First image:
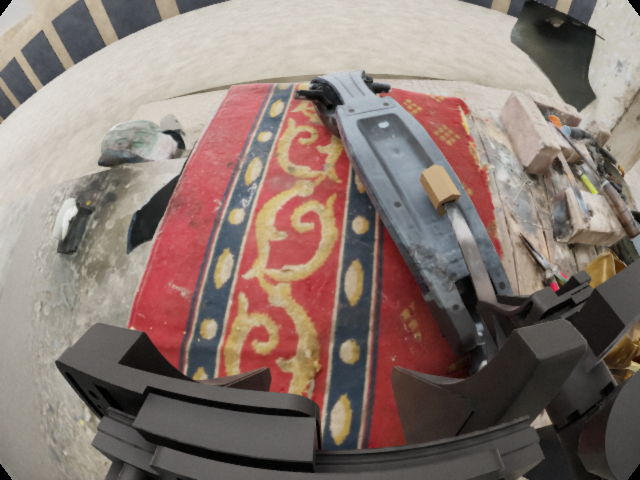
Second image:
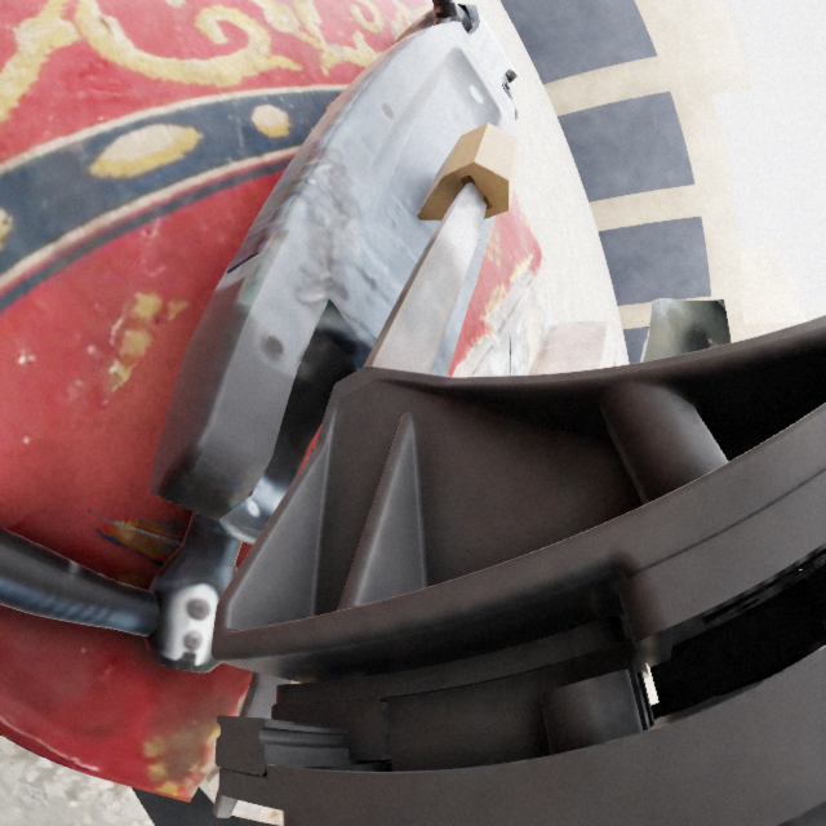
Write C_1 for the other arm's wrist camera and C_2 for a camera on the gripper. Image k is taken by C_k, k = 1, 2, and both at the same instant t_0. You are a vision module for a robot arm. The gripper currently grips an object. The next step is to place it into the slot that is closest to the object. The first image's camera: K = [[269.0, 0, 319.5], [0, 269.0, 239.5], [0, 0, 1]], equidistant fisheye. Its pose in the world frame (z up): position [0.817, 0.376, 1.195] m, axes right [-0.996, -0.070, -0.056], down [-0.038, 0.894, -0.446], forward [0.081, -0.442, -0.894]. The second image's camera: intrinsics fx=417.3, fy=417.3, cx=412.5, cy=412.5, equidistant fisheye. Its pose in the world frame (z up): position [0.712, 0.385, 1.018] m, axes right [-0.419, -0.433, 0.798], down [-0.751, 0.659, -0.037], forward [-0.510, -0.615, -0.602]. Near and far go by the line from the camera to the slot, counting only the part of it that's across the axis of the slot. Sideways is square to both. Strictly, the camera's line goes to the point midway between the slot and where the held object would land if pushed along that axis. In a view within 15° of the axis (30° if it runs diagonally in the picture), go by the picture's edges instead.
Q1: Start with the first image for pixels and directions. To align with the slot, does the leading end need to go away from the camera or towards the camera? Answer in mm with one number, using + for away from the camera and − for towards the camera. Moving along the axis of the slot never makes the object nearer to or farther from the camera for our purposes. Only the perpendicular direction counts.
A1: 0
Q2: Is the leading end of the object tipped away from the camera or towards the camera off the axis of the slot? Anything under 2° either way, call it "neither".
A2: away
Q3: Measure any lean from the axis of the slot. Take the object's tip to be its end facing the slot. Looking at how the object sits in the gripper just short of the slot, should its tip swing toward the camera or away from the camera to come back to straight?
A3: Its tip should swing 4.5° toward the camera.
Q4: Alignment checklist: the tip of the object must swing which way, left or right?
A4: left
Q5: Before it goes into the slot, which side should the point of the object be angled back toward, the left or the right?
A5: It should be angled back toward the left.
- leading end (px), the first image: (449, 202)
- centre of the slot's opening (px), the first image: (448, 202)
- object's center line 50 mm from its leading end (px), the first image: (464, 238)
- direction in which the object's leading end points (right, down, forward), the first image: [-0.16, -0.87, 0.46]
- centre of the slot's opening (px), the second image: (476, 193)
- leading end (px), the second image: (477, 194)
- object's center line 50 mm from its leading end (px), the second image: (451, 249)
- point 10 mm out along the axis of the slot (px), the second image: (473, 204)
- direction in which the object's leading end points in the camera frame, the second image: [0.31, -0.81, 0.49]
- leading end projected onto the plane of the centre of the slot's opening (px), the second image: (477, 193)
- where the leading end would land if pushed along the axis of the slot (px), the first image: (448, 202)
